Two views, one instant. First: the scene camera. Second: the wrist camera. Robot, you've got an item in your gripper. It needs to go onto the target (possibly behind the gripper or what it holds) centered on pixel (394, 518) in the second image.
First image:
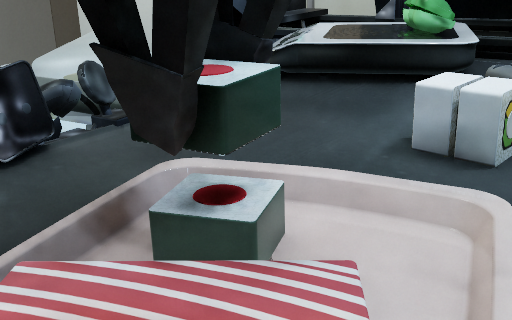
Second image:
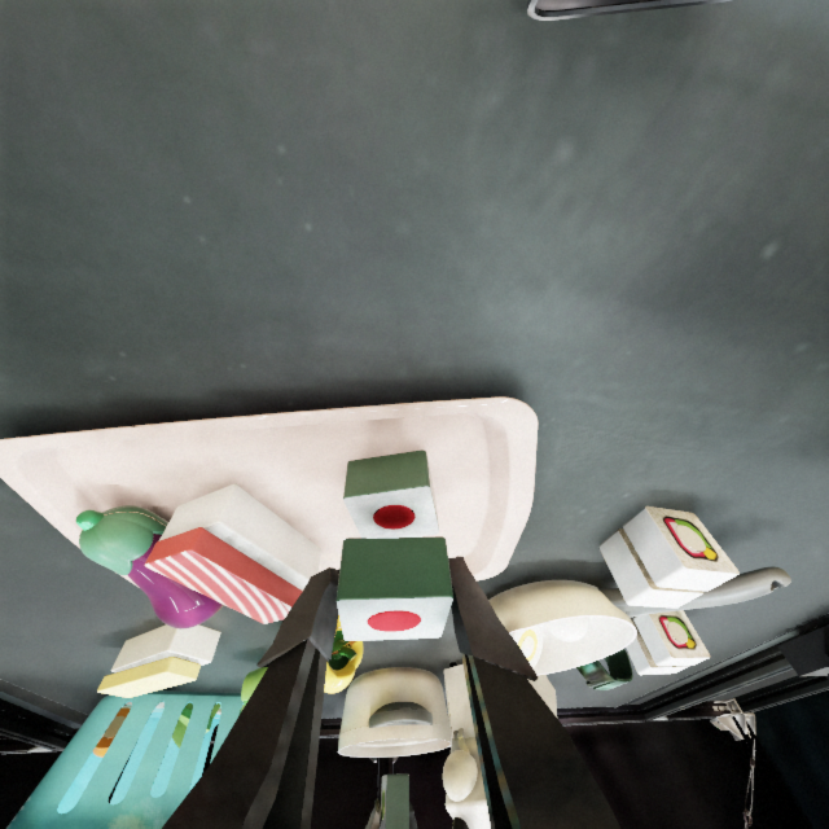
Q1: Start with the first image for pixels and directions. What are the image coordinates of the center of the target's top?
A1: [219, 193]
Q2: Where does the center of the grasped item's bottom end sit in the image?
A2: [208, 133]
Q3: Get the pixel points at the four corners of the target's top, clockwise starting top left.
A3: [145, 209], [191, 171], [286, 179], [255, 221]
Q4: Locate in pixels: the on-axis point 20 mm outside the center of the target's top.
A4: [216, 137]
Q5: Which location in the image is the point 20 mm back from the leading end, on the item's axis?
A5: [205, 73]
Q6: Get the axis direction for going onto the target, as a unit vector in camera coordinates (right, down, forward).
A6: [0.03, 0.95, 0.32]
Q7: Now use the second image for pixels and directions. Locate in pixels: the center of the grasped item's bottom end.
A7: [393, 561]
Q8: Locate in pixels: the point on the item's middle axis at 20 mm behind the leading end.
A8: [394, 617]
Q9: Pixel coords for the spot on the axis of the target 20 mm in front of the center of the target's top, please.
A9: [394, 561]
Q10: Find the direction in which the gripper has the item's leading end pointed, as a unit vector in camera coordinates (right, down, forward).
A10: [-0.05, -0.65, 0.76]
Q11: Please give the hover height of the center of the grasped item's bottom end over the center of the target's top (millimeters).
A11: 21 mm
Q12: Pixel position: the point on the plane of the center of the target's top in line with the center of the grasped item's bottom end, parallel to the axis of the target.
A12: [393, 514]
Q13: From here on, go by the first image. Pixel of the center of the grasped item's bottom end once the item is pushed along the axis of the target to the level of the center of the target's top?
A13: [211, 192]
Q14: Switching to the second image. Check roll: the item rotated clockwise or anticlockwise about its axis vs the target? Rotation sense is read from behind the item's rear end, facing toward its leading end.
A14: clockwise
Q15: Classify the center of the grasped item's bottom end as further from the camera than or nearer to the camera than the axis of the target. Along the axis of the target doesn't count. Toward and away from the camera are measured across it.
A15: nearer
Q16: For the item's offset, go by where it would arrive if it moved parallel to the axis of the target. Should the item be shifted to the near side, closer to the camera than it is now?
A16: No
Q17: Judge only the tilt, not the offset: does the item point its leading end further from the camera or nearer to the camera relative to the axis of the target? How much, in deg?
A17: 0 degrees
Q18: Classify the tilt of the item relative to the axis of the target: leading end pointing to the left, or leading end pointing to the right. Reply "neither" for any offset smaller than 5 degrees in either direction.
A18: neither
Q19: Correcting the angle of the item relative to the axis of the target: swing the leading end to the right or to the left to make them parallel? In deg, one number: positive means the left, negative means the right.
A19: 0
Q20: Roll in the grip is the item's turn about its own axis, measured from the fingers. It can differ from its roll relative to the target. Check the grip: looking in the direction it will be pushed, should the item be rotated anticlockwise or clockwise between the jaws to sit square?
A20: It should be rotated anticlockwise between the jaws.
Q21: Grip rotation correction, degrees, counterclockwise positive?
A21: +7°
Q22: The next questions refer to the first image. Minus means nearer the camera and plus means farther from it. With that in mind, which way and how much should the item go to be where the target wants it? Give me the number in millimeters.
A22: -1 mm
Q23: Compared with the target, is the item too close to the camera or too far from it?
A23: Too far
